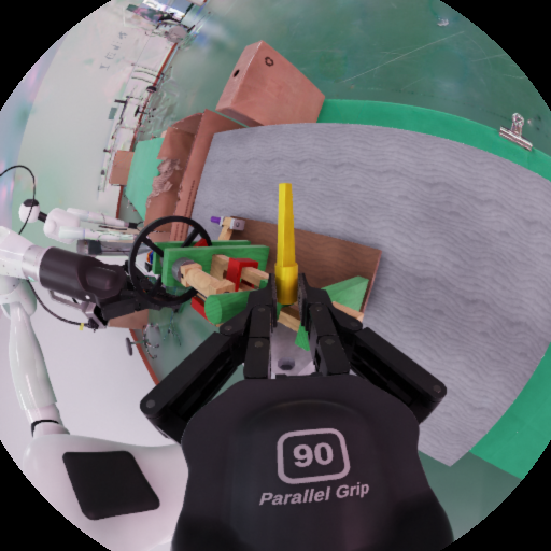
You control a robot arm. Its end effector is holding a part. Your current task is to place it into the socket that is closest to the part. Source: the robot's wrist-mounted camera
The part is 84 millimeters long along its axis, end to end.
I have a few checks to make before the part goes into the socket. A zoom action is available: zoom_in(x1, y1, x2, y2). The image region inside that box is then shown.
zoom_in(190, 220, 420, 450)
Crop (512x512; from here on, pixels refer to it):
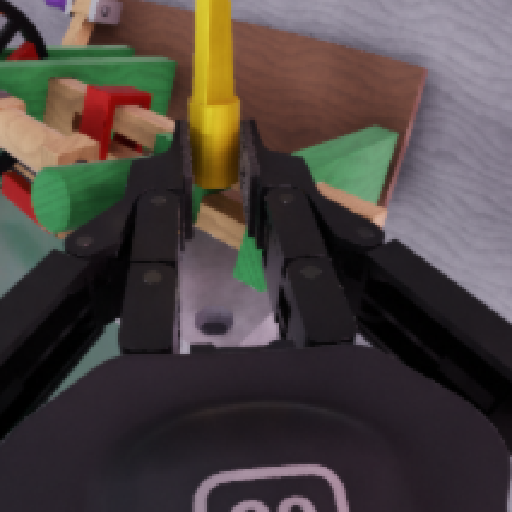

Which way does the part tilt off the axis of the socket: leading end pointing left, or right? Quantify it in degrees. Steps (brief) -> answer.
Leading end at (214, 178)
50 mm back along its center line: (213, 29)
If it were straight, that would be at (212, 37)
The difference has a component of 0.9 px right
At about 3.37 px/mm, that's 0.9 / 3.37 = 0.3 mm
Its rear end leans asin(0.3 / 50) = 0° that way
Answer: 0°

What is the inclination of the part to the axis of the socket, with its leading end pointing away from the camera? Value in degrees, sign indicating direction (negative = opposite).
-11

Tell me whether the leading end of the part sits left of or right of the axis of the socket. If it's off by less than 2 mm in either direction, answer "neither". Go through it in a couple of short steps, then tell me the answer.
Leading end at (214, 178), socket at (214, 320)
Gap along the axis ≈ 81.2 mm
Pushed straight in, it lands at (214, 325)
Its miss has a component of 0.1 px right
Scale that way ≈ 2.26 px/mm
Offset = 0.1 / 2.26 = 0.0 mm
Answer: neither

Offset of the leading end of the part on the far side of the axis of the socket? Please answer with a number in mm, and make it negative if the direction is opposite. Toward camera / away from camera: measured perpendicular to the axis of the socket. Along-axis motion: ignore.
-3.3

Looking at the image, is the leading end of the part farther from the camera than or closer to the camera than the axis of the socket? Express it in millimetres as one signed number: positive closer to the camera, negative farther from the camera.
+3.3
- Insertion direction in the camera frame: [0.03, 0.87, 0.49]
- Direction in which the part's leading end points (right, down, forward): [0.02, 0.95, 0.32]
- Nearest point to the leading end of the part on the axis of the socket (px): (213, 173)
